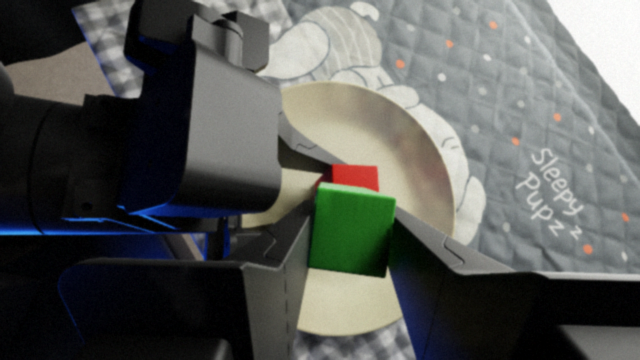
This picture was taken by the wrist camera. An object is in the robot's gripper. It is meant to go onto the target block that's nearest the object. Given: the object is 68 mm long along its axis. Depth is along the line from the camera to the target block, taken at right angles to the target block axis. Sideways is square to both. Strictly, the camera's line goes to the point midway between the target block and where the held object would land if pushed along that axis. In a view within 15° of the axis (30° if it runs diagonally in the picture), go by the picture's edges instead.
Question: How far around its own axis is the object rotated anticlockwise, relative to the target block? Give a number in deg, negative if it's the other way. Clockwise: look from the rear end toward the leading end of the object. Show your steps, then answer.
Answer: Across its leading end, its midline runs from (316,205) to (362,211)
Matched to the target block, that would run from (316,208) to (363,208)
So it's rolled about 7° clockwise
Answer: -7

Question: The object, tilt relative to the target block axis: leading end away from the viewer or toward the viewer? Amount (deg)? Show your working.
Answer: Leading end at (339,208)
50 mm back along its center line: (347,223)
If it were straight, that would be at (372,195)
The difference has a component of 33.1 px toward the viewer
At about 2.27 px/mm, that's 33.1 / 2.27 = 14.6 mm
Its rear end leans asin(14.6 / 50) = 17° that way, so its leading end points away from the viewer
Answer: 17 deg away

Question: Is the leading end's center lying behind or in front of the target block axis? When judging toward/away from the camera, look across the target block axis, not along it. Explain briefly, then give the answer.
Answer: Leading end at (339,208), target block at (356,188)
Gap along the axis ≈ 6.1 mm
Pushed straight on, it lands at (337,209)
Its miss has a component of 26.4 px toward the viewer
Scale that way ≈ 1.5 px/mm
Offset = 26.4 / 1.5 = 17.6 mm
Answer: in front

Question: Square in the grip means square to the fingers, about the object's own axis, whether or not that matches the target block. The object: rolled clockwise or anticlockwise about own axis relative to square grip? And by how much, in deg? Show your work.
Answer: Across its leading end, its midline runs from (316,205) to (362,211)
Square in the fingers, that would run from (316,207) to (363,208)
So it's rolled about 6° clockwise
Answer: 6 deg clockwise

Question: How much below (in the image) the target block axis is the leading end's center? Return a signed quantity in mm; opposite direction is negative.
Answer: 6.4

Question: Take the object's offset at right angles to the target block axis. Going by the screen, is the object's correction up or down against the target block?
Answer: The correction is up on the screen.

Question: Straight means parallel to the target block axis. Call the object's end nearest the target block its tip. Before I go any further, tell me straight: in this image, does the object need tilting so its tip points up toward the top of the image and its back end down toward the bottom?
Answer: No

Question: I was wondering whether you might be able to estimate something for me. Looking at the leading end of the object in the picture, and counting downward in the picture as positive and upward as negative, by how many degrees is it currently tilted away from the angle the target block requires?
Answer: -7°
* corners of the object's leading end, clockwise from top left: (320,181), (366,187), (359,234), (313,228)
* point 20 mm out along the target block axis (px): (368,182)
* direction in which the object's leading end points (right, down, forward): [0.02, -0.02, 1.00]
